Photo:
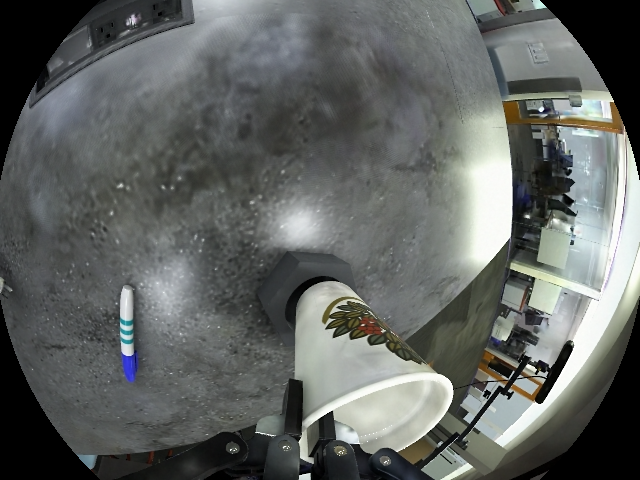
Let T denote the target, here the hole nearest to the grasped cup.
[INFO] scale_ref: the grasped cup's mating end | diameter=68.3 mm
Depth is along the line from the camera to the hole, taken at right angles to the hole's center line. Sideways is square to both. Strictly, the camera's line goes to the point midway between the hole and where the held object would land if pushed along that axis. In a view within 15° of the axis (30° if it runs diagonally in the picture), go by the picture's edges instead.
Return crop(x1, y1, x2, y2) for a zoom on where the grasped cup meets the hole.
crop(260, 160, 510, 410)
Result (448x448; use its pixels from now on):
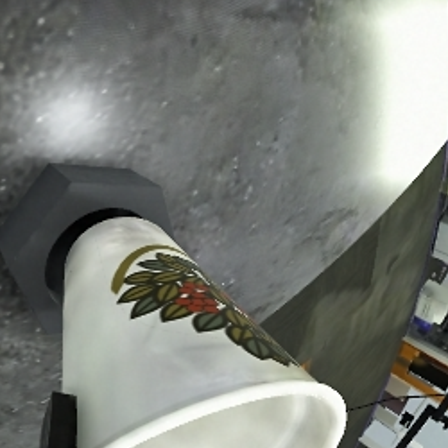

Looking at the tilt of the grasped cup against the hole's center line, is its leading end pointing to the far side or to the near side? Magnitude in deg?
12.4 deg to the far side

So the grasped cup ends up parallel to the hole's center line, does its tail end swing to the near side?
No

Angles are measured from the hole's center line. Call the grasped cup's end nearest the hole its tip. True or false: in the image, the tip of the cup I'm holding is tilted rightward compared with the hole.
True

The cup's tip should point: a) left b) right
a
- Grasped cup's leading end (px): (120, 267)
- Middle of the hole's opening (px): (103, 264)
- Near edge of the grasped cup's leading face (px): (87, 228)
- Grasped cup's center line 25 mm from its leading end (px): (129, 289)
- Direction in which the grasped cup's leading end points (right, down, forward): [-0.16, -0.20, 0.97]
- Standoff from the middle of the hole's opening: 10.6 mm
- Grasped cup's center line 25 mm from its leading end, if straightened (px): (142, 288)
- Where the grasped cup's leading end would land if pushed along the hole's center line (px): (112, 258)
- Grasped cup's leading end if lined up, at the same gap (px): (111, 273)
